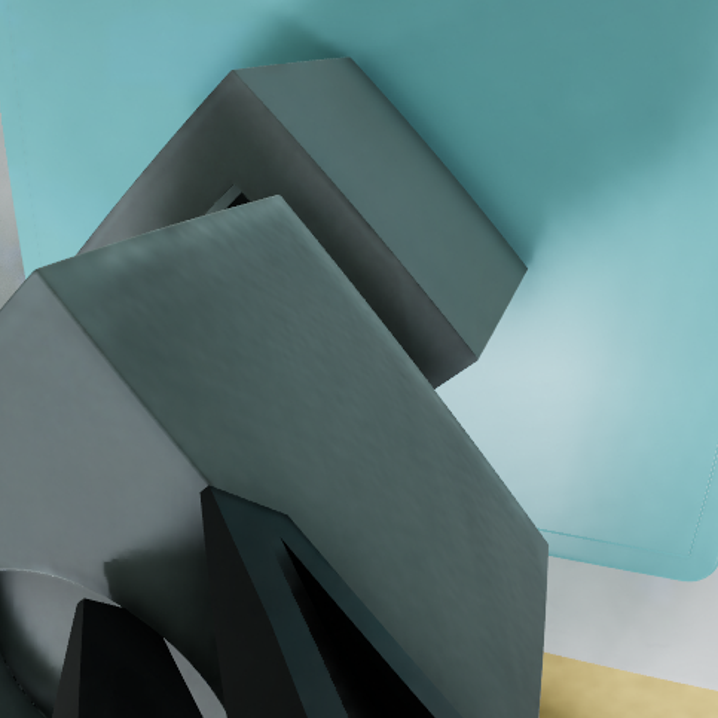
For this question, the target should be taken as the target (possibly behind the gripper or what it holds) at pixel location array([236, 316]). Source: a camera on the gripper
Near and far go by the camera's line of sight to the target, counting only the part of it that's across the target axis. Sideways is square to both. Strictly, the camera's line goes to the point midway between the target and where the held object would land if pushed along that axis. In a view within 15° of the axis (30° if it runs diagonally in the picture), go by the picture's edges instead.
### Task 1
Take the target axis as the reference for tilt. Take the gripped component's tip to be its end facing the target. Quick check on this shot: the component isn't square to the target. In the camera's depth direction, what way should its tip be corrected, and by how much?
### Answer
Toward the camera, 9°

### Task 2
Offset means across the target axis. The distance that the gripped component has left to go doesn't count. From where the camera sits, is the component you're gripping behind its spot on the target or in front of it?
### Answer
In front

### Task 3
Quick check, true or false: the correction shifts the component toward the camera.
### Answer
False

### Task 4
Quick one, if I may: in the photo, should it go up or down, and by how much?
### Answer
Up, 33.9 mm

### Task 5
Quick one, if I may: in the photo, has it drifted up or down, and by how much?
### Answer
Down, 33.9 mm
